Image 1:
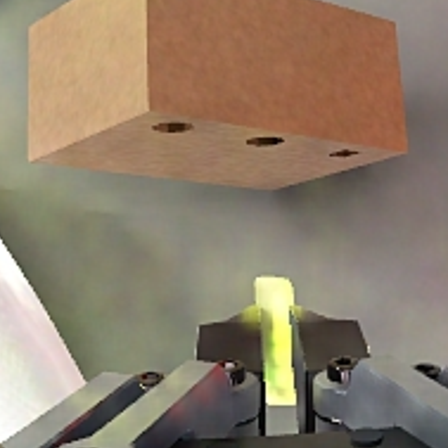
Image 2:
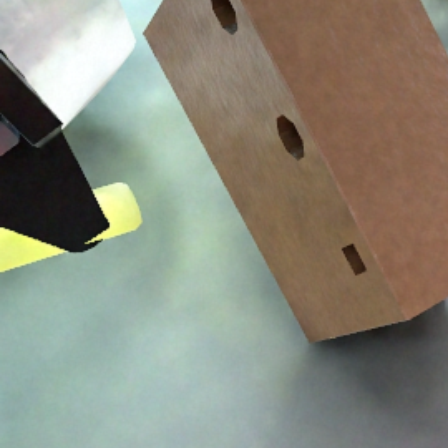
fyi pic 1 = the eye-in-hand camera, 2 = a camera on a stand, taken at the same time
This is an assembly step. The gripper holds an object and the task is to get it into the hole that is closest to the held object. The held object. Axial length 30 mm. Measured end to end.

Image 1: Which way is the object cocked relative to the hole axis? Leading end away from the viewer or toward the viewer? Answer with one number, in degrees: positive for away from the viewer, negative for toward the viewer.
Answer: +8
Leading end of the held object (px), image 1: (272, 276)
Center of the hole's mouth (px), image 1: (264, 141)
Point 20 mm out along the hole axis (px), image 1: (269, 225)
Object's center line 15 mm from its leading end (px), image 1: (274, 340)
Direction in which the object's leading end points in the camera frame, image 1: [-0.02, -0.92, 0.39]
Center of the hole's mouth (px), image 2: (290, 137)
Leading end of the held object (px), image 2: (136, 203)
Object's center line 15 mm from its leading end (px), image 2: (50, 229)
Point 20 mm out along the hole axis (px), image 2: (197, 177)
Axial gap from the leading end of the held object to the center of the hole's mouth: 32.1 mm
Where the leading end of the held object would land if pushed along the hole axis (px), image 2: (290, 137)
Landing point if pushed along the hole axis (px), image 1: (265, 141)
